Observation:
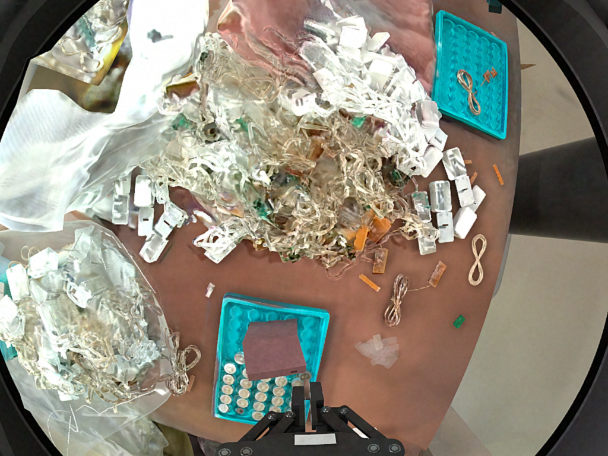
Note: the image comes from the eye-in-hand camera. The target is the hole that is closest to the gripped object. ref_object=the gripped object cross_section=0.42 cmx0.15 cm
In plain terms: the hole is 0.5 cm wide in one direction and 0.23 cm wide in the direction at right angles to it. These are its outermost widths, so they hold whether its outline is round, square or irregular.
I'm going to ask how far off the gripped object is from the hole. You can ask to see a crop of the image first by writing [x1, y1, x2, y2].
[260, 356, 360, 456]
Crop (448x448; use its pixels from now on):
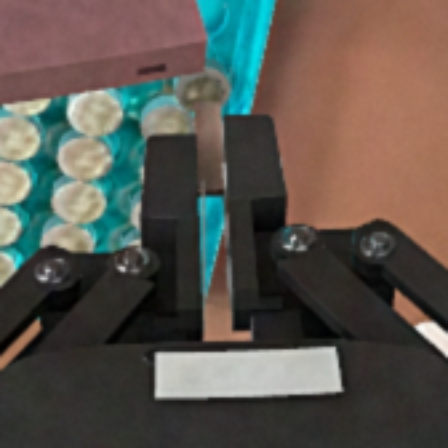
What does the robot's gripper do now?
Tilt the gripped object's tail end 9° to the right and 25° away from the viewer, pivoting on its leading end. Move the gripped object 6.6 mm to the left and 7.9 mm toward the viewer. Then push it straight in.
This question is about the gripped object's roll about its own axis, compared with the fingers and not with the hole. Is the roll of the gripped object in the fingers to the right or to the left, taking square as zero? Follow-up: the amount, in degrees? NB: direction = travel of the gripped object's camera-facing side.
Unclear from this view: probably between 13° left and 34° right. I'd look again from closer, or from another side.
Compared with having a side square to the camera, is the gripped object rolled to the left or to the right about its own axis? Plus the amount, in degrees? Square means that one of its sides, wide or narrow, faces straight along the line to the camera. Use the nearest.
Unclear from this view: probably between 12° left and 35° right. I'd look again from closer, or from another side.
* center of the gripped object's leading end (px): (207, 104)
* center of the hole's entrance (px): (153, 69)
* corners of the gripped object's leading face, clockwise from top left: (193, 101), (220, 100), (220, 108), (193, 108)
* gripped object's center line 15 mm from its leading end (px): (209, 165)
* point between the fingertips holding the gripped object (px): (208, 147)
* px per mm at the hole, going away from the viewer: 3.1
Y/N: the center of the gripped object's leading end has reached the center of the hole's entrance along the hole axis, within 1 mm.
no
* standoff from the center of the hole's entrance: 4.4 mm
